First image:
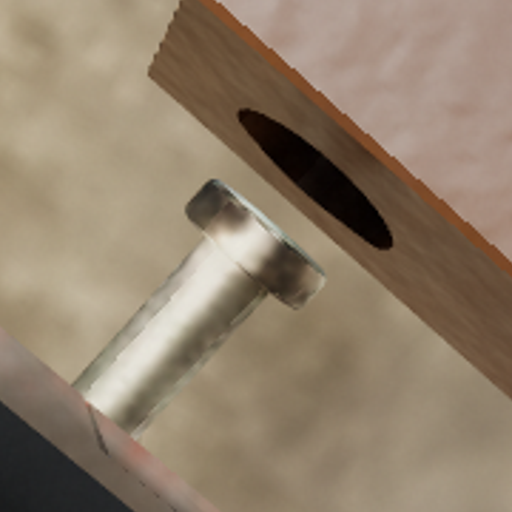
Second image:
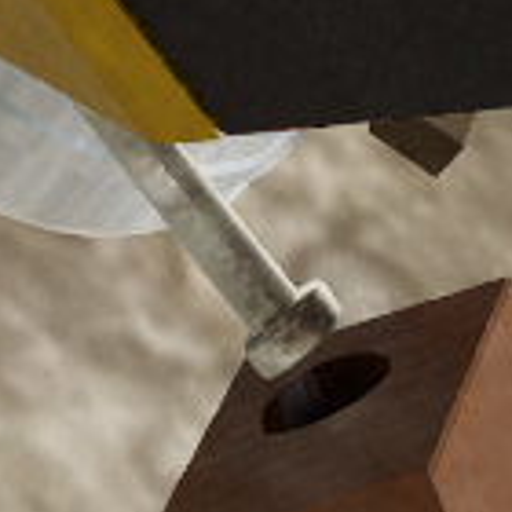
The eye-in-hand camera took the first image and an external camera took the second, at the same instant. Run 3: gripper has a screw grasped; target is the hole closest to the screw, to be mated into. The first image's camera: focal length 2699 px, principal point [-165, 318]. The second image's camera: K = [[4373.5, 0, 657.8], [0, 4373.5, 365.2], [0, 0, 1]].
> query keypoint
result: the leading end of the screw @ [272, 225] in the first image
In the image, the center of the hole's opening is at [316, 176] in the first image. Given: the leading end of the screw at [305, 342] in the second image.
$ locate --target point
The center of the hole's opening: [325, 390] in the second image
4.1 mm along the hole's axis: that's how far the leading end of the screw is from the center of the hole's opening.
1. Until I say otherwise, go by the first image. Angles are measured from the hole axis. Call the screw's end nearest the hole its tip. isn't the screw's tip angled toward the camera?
yes
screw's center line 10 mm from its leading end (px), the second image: [223, 238]
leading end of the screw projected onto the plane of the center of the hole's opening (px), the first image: [317, 176]
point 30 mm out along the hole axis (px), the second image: [166, 31]
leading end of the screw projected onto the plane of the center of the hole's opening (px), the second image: [327, 389]

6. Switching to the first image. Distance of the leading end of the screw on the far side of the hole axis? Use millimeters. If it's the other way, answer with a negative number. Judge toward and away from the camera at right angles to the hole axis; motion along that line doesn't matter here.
-0.1
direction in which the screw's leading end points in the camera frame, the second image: [0.59, 0.77, 0.27]
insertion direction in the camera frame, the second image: [0.36, 0.87, 0.34]

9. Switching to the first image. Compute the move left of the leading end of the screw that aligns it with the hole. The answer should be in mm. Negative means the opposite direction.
0.0
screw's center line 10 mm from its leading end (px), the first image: [163, 345]

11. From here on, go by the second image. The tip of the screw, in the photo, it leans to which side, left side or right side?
right

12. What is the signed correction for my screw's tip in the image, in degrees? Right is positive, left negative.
-14°
